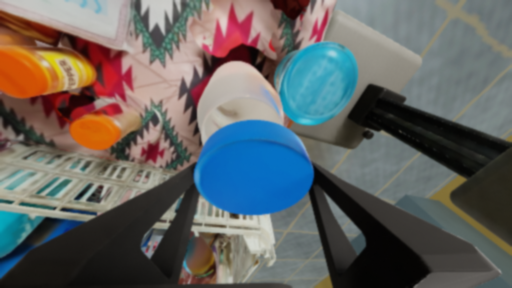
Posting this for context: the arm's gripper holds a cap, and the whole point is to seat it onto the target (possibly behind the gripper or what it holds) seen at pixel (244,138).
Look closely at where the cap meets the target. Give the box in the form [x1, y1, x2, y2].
[160, 70, 340, 250]
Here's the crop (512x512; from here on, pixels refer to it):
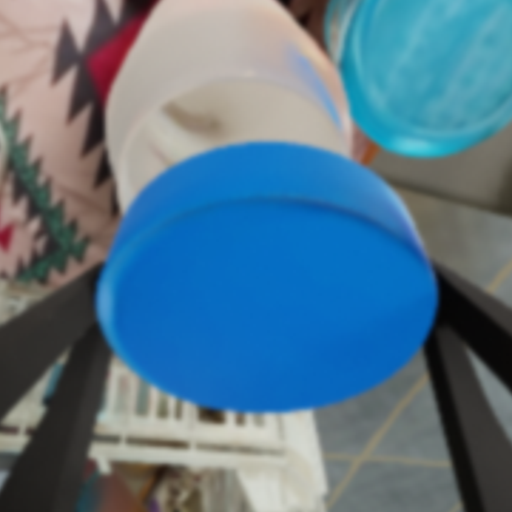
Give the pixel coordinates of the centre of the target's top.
(239, 194)
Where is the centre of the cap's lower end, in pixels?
(267, 272)
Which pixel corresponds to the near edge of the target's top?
(219, 76)
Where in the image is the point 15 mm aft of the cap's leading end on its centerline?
(268, 318)
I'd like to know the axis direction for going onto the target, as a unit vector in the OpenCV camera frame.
[-0.13, -0.54, 0.83]
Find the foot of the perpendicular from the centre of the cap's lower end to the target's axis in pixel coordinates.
(246, 251)
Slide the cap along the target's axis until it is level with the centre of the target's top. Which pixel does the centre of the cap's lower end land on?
(256, 213)
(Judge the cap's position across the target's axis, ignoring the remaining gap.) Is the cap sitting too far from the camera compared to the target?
Yes
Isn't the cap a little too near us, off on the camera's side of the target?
No
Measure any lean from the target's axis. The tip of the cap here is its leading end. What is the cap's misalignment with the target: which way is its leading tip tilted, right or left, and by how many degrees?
Right, 6.5 degrees
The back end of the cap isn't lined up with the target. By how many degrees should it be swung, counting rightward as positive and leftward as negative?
+6.5°
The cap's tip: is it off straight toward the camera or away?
Toward, by 4.2°.
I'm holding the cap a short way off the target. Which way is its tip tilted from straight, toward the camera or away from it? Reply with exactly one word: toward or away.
toward
